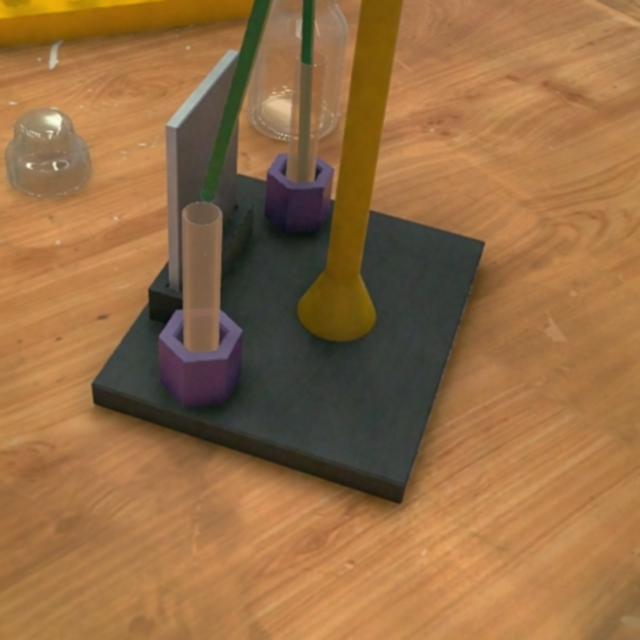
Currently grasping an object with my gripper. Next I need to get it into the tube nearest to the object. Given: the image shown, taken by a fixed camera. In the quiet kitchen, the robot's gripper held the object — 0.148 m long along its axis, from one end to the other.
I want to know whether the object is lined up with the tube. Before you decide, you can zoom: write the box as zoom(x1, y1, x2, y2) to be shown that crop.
zoom(130, 110, 270, 250)
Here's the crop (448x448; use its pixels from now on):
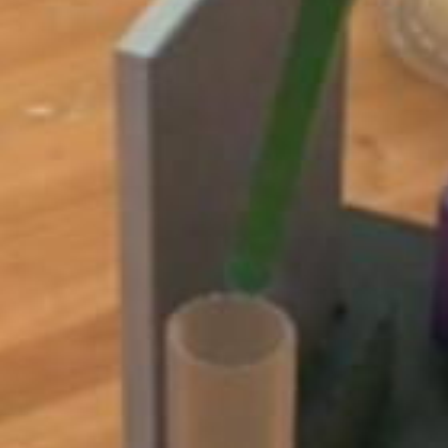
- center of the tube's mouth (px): [230, 331]
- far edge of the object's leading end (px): [246, 272]
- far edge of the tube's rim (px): [231, 297]
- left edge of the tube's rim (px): [175, 329]
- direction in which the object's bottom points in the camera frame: [-0.28, 0.57, 0.77]
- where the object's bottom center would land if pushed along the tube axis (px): [245, 318]
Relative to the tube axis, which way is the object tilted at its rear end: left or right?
right
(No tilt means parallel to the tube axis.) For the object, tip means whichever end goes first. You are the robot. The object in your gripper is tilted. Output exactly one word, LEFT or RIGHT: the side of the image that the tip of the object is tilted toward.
LEFT
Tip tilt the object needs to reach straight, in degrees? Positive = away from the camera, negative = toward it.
-9°
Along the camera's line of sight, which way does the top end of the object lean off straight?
Toward the camera
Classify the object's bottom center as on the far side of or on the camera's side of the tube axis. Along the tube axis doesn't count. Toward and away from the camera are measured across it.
far side
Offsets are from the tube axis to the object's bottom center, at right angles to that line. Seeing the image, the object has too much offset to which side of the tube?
The right
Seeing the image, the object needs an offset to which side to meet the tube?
The left
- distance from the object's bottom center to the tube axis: 2 mm
